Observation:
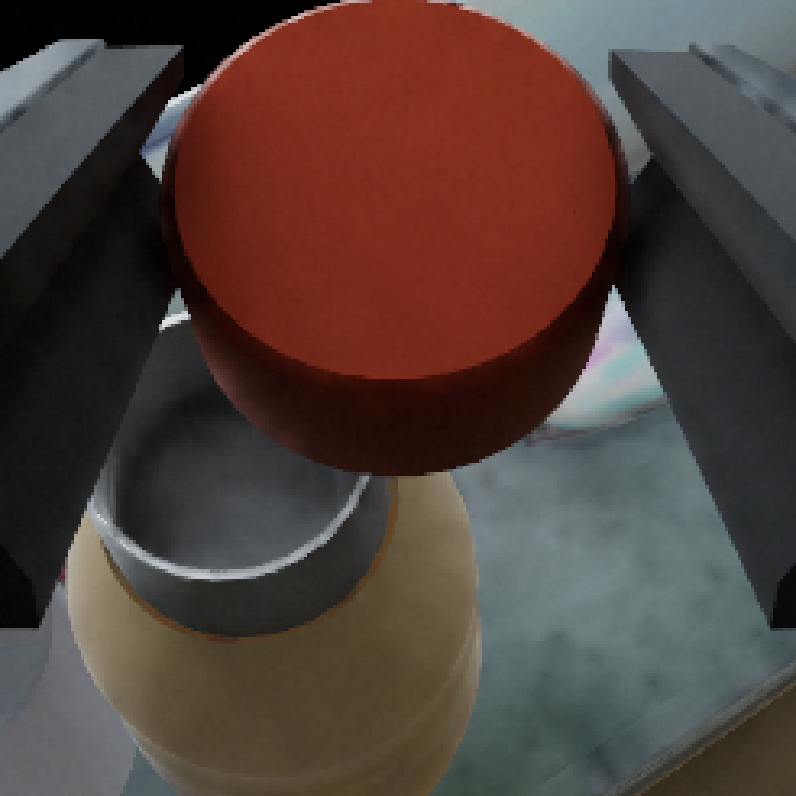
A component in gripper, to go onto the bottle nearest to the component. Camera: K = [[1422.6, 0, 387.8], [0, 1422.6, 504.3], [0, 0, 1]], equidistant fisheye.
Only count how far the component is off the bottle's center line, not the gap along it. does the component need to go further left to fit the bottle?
yes
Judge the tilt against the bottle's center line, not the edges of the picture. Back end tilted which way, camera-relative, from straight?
Toward the camera.
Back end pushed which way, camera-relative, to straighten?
Away from the camera.
